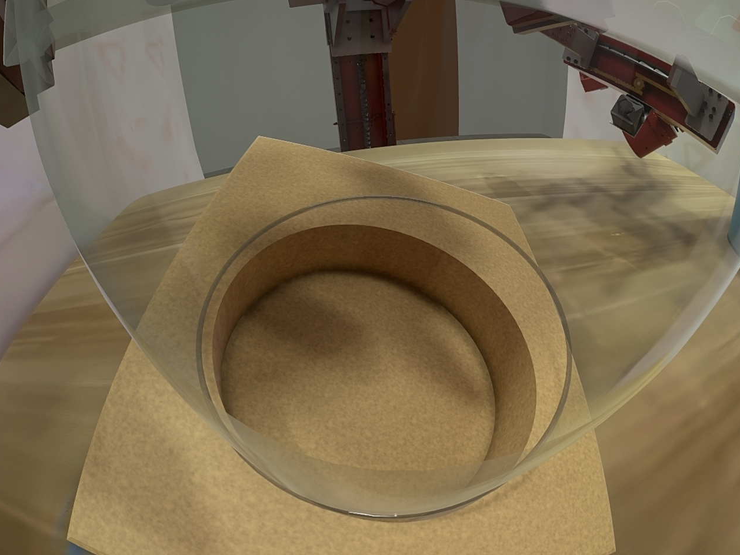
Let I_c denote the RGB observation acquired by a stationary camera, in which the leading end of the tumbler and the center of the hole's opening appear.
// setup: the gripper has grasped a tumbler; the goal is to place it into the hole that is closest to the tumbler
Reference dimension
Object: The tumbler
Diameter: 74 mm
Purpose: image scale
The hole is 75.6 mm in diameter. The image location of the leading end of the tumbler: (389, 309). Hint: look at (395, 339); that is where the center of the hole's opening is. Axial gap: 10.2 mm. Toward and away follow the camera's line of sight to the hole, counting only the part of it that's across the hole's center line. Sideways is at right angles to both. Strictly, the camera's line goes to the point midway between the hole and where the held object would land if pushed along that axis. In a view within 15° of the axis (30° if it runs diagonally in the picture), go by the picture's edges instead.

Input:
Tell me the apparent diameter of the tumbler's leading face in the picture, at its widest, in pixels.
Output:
374
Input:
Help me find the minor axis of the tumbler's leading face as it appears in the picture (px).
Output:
319
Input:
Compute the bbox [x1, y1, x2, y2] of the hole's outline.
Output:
[212, 224, 536, 522]
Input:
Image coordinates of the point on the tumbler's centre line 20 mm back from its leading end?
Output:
(399, 226)
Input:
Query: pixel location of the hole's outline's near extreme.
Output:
(301, 495)
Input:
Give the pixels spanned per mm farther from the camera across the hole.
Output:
3.6
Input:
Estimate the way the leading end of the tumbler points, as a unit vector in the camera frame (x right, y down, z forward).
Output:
[-0.03, 0.68, 0.73]
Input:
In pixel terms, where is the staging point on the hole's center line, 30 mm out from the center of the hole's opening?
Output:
(458, 235)
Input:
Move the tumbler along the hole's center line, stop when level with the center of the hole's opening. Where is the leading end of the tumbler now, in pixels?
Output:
(374, 338)
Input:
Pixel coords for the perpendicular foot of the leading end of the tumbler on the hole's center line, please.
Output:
(412, 311)
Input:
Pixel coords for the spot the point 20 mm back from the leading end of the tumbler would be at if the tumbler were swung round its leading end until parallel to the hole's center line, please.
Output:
(431, 229)
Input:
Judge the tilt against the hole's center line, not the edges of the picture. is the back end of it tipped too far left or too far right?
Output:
left
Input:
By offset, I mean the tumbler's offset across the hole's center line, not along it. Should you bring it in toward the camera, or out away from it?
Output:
Out away from it
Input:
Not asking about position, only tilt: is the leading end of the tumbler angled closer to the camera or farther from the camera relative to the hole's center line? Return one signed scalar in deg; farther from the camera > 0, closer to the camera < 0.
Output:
8
